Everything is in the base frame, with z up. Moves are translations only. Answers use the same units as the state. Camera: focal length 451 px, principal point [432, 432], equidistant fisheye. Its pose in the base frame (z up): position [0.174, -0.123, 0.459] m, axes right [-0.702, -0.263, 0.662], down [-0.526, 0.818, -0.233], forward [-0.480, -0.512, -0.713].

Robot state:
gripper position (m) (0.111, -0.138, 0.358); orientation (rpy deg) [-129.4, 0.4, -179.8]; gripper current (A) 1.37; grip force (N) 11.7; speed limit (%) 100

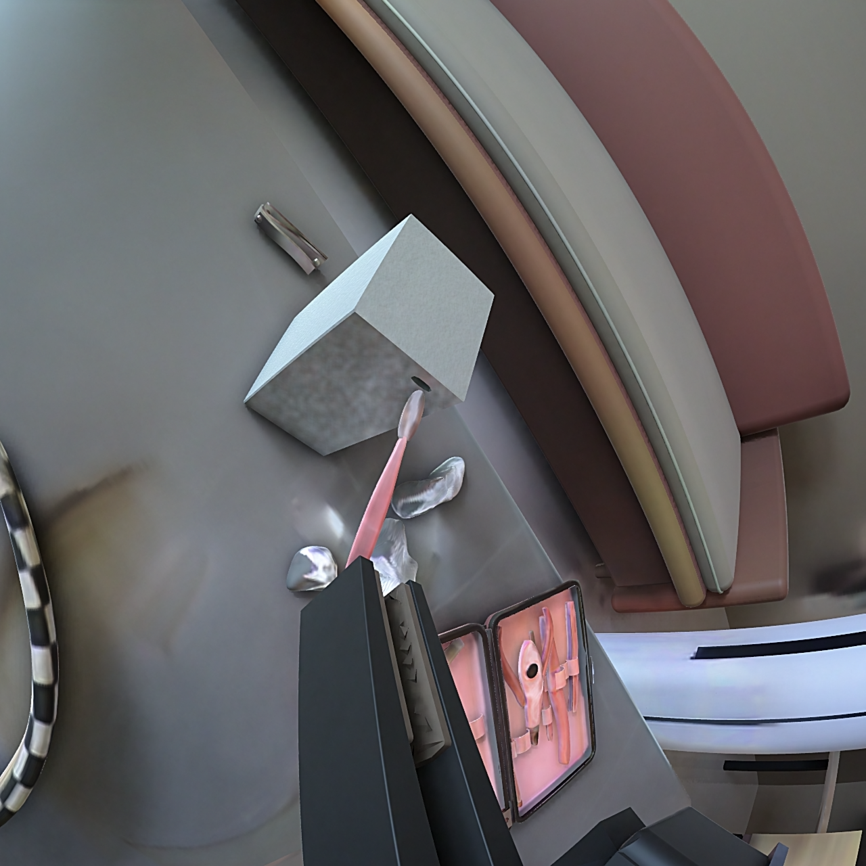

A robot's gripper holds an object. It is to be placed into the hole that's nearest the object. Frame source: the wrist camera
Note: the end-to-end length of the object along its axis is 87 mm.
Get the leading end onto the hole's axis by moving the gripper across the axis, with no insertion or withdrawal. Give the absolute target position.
(0.112, -0.138, 0.360)
